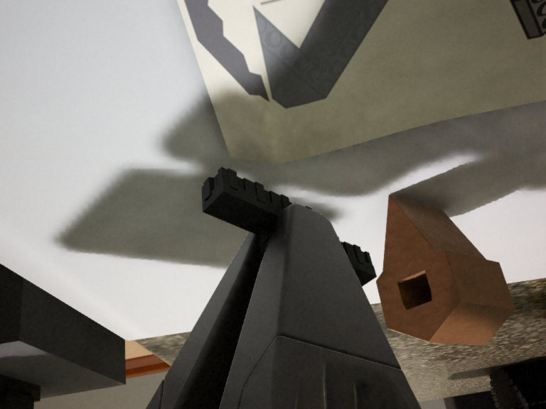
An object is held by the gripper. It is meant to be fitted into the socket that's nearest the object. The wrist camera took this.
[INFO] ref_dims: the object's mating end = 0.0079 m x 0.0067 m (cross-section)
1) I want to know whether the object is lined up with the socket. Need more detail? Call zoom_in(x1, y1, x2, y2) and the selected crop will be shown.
zoom_in(320, 200, 490, 370)
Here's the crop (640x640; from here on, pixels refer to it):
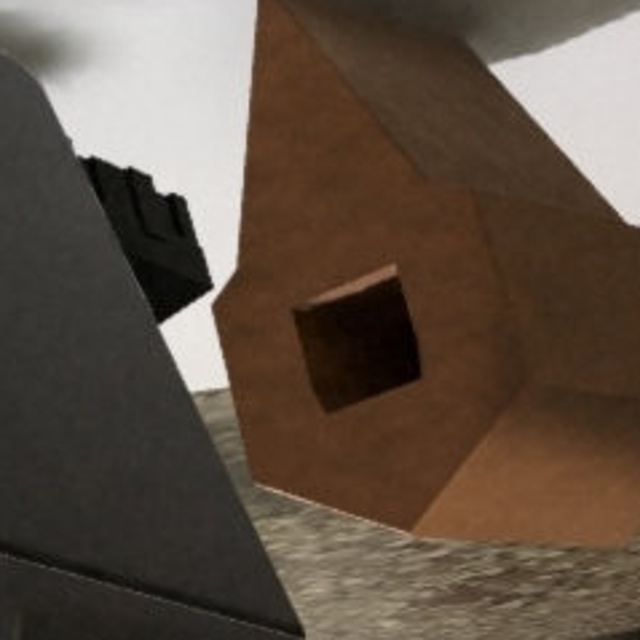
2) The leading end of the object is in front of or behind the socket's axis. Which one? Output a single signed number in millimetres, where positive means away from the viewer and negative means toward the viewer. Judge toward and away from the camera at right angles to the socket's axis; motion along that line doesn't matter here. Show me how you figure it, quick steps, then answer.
Leading end at [163, 273], socket at [356, 341]
Gap along the axis ≈ 20.9 mm
Pushed straight in, it lands at [368, 305]
Its miss has a component of 7.9 px toward the viewer
Scale that way ≈ 12.46 px/mm
Offset = 7.9 / 12.46 = 0.6 mm
So: -0.6
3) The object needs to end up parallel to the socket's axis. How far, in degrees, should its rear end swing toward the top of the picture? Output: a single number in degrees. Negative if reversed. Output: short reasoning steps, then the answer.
Leading end at [163, 273]
10 mm back along its center line: [47, 223]
If it were straight, that would be at [49, 255]
The difference has a component of 31.4 px toward the top of the picture
At about 17.22 px/mm, that's 31.4 / 17.22 = 1.8 mm
Its rear end leans asin(1.8 / 10) = 10° that way, so its leading end points toward the bottom of the picture
So: -10
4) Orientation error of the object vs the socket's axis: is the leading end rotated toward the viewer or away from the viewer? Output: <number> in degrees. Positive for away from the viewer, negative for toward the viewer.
-4
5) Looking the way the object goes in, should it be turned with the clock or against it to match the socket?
With it
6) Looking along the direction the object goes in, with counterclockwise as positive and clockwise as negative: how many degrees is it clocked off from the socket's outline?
11°
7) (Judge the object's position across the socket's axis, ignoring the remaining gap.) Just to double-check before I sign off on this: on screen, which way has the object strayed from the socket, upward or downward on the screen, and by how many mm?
Upward, 2.5 mm
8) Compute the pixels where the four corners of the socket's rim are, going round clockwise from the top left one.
[291, 308], [395, 263], [427, 376], [319, 417]
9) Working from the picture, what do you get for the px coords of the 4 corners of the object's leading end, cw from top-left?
[111, 257], [192, 199], [219, 290], [134, 347]
